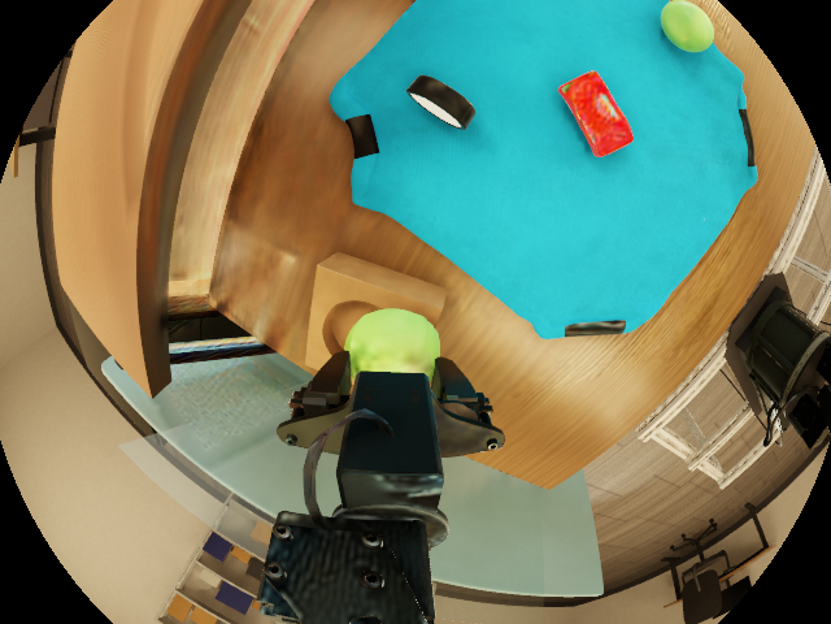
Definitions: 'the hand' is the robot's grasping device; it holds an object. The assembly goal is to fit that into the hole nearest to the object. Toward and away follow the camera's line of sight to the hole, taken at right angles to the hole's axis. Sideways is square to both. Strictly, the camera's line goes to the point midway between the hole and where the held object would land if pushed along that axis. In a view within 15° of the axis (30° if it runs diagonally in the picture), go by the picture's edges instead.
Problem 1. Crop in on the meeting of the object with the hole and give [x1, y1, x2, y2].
[270, 200, 570, 500]
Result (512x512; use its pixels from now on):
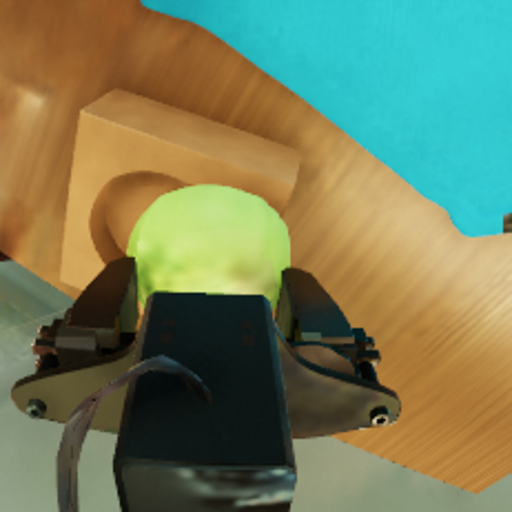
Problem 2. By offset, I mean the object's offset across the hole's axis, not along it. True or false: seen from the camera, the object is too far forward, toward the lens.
True
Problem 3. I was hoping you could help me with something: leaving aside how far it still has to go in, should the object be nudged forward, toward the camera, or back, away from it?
back
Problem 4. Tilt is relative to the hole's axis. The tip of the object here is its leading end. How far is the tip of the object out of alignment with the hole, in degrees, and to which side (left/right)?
13 degrees, left
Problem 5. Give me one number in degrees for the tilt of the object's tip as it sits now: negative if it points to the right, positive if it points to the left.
+13°
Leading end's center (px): (210, 258)
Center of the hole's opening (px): (157, 242)
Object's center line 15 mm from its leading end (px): (210, 282)
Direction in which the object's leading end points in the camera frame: [-0.06, -0.45, 0.89]
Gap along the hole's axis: 15.1 mm
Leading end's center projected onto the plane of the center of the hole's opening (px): (219, 238)
